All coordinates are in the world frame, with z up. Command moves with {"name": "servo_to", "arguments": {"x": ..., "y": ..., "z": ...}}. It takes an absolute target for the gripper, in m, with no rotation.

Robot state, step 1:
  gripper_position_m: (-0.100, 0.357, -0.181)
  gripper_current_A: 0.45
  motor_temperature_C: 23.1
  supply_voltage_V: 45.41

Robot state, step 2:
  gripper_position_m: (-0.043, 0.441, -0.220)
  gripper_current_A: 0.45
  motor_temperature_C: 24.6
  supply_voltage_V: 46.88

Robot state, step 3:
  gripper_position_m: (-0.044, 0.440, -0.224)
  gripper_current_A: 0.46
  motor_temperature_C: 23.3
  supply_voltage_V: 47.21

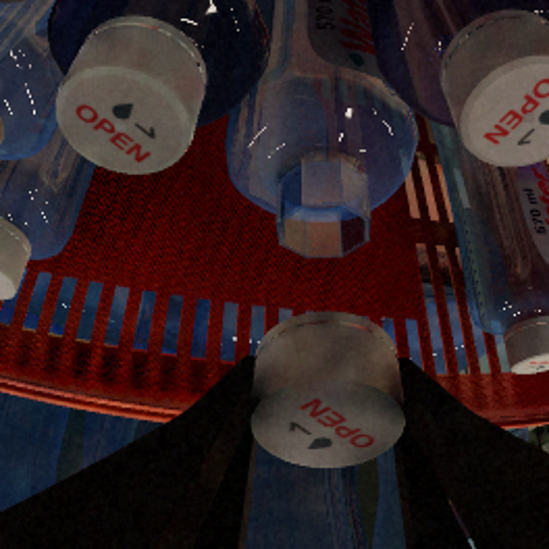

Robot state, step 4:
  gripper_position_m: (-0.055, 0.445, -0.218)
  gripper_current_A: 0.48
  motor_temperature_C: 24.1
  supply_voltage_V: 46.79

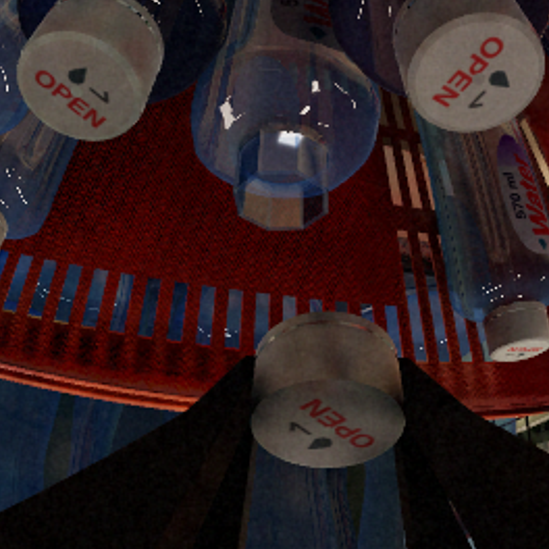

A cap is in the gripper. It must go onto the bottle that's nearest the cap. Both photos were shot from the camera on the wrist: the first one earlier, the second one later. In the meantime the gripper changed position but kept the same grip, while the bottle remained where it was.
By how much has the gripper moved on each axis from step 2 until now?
(-0.012, 0.004, 0.002)

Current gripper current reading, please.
0.48 A
